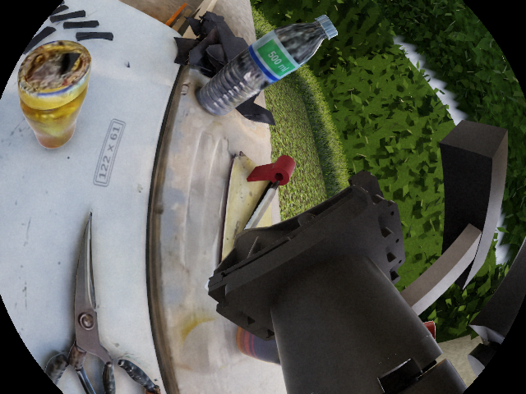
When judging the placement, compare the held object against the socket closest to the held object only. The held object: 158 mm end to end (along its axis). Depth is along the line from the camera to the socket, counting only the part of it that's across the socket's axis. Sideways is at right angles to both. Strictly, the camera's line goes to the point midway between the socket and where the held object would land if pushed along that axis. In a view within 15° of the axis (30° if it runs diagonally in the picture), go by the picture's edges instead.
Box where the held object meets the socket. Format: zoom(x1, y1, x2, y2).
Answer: zoom(240, 120, 340, 220)
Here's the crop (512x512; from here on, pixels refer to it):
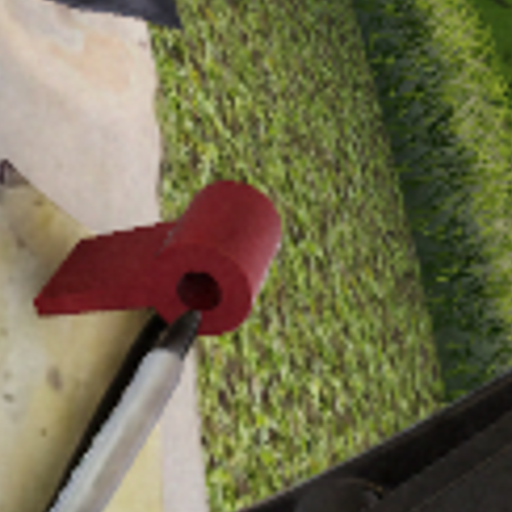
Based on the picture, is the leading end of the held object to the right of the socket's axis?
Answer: Yes
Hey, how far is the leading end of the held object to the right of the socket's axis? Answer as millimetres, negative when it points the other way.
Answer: 1.8
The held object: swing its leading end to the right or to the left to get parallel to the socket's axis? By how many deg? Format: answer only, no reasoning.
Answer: 2.5° left
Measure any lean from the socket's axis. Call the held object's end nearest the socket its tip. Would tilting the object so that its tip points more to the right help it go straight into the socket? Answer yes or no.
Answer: no
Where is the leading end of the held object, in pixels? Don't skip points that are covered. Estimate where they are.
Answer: [194, 313]
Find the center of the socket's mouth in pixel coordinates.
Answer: [198, 291]
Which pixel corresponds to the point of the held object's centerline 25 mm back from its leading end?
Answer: [159, 371]
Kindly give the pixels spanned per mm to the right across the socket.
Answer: 3.9
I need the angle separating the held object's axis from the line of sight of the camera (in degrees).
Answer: 39.0
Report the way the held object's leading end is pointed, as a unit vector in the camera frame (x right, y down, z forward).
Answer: [0.39, -0.60, 0.70]
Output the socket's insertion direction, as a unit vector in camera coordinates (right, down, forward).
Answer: [0.34, -0.59, 0.73]
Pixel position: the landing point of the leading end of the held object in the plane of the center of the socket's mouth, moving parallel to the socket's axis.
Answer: [204, 295]
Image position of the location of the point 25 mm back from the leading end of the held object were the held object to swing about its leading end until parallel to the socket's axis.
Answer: [164, 371]
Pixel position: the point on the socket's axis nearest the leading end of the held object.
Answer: [188, 309]
